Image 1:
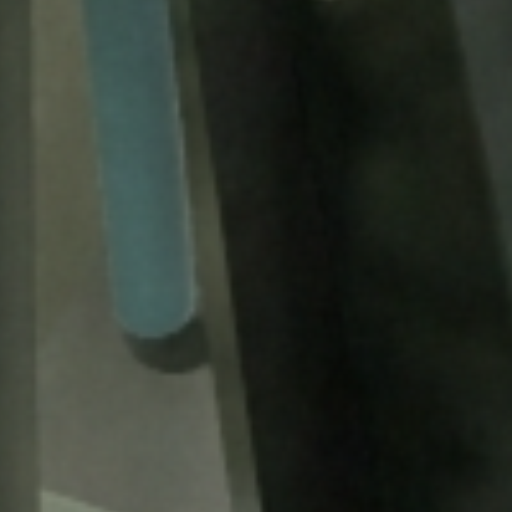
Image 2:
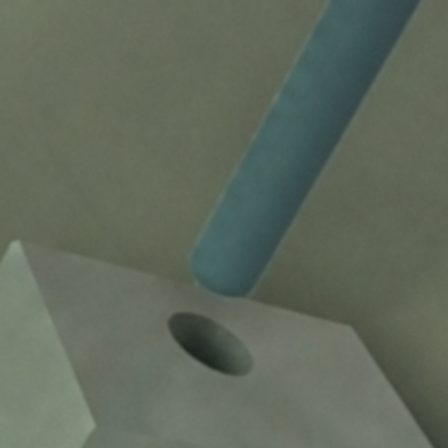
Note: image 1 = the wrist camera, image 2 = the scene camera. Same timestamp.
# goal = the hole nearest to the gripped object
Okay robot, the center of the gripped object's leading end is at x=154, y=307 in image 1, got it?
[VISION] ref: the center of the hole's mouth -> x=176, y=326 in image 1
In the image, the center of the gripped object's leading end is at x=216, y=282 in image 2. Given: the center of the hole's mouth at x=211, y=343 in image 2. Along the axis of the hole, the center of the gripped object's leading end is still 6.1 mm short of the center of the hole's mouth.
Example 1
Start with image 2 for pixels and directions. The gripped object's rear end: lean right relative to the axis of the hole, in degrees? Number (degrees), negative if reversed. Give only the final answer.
-2
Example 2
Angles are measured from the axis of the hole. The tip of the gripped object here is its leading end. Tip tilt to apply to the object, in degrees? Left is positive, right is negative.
+2°
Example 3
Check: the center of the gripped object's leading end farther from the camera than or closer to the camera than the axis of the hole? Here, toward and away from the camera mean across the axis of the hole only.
closer
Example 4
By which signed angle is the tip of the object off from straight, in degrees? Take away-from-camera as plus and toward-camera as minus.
+4°
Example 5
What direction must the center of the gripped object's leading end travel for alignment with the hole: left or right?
right
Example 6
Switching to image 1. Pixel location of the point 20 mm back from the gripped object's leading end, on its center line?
x=140, y=161
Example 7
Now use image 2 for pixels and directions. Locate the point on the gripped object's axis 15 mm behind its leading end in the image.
x=293, y=144
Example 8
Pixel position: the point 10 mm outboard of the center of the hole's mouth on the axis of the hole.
x=265, y=258
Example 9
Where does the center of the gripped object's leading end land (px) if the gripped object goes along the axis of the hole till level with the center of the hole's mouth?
x=184, y=334
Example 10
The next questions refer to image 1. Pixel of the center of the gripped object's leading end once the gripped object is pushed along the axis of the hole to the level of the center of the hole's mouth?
x=158, y=353
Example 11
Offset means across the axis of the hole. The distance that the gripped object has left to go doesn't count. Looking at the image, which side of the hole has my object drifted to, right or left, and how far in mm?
Left, 2 mm
